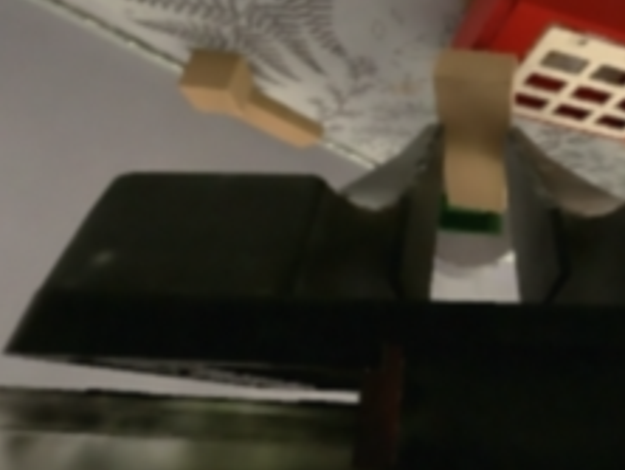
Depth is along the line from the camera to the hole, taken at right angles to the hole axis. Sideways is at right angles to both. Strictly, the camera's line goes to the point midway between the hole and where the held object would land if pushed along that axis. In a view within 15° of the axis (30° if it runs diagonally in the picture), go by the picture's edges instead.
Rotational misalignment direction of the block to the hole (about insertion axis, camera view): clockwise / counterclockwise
clockwise
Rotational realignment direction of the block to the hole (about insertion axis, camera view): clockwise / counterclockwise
counterclockwise
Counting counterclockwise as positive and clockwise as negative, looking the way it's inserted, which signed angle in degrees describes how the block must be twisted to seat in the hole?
10°
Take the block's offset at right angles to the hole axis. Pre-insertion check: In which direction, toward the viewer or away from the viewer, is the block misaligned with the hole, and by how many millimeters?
Toward the viewer, 5 mm
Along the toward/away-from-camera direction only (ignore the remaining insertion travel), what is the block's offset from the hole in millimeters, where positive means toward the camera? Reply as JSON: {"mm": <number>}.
{"mm": 5}
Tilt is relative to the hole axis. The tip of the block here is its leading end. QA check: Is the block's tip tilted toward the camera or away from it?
The tip is tilted 9° toward the camera.
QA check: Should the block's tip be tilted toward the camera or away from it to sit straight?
The tip should be tilted 9° away from the camera.
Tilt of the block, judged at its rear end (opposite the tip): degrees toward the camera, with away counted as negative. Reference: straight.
-9°
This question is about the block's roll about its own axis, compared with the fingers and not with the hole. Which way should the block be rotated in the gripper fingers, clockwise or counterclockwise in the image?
Counterclockwise
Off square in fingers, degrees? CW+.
+10°
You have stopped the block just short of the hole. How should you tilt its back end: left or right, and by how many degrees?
Right, 13°
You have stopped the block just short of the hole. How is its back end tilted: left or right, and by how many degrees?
Left, 13°
